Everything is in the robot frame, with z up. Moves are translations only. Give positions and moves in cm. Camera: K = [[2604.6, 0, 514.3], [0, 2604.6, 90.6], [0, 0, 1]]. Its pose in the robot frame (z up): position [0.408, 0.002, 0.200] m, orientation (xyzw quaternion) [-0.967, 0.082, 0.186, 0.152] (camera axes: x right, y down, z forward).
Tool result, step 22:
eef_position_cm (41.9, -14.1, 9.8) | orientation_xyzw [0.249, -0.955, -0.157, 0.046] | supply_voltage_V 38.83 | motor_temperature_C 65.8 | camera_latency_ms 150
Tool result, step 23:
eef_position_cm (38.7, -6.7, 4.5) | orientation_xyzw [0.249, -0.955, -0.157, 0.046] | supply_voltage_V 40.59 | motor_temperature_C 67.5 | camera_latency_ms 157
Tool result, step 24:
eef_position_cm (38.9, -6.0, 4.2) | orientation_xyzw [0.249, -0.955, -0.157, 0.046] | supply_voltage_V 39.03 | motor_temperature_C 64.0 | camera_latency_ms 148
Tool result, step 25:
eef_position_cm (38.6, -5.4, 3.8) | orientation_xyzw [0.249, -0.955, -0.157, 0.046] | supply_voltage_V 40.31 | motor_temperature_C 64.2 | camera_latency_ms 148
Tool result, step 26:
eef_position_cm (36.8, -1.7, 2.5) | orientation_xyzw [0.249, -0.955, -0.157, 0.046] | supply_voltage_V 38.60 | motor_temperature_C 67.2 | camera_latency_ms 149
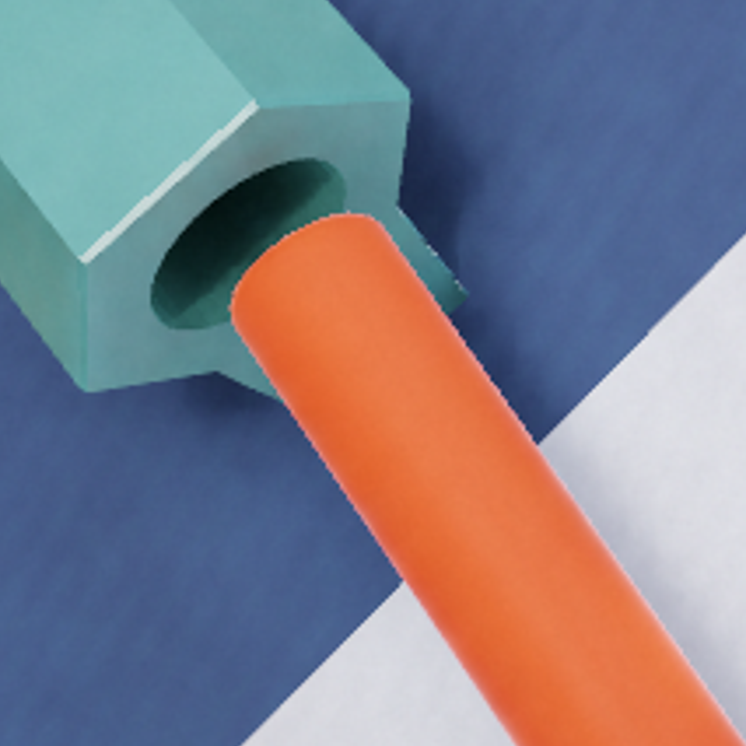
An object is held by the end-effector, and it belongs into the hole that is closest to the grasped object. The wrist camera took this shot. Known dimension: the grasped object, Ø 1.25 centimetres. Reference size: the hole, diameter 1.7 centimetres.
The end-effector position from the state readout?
(36.8, -1.7, 2.5)

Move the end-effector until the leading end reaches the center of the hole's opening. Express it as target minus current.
(-0.6, 0.3, -0.3)

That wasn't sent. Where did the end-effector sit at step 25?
(38.6, -5.4, 3.8)

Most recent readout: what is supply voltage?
38.60 V
